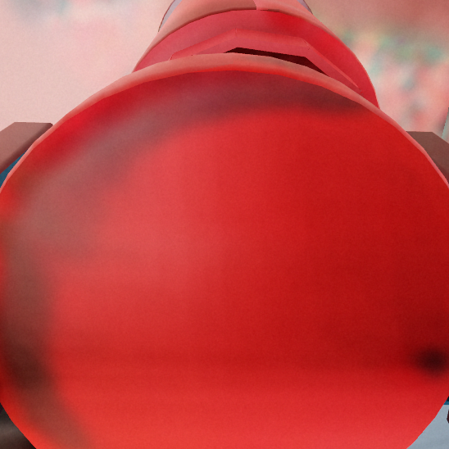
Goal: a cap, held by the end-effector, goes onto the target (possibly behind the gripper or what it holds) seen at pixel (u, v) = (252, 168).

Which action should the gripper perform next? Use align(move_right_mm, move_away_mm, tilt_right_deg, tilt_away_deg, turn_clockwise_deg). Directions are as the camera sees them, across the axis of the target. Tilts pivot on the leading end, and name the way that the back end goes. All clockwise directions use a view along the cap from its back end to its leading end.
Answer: align(4.0, 0.0, 0, 8, 0)
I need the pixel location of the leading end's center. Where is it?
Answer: [228, 266]
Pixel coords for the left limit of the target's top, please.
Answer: [123, 176]
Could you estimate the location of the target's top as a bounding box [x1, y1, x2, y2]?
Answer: [124, 39, 378, 274]
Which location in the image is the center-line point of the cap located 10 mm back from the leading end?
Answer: [229, 314]
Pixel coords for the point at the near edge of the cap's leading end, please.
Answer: [212, 52]
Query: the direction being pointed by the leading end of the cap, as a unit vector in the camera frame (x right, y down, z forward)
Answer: [-0.04, -0.27, 0.96]
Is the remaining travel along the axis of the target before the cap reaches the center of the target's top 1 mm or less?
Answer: No
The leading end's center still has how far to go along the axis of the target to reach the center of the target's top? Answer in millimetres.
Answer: 27 mm
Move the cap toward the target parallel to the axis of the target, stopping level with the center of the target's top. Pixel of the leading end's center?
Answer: [227, 169]
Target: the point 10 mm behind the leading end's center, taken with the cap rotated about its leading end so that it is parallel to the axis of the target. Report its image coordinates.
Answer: [229, 326]
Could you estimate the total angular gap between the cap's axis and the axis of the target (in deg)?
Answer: 8°
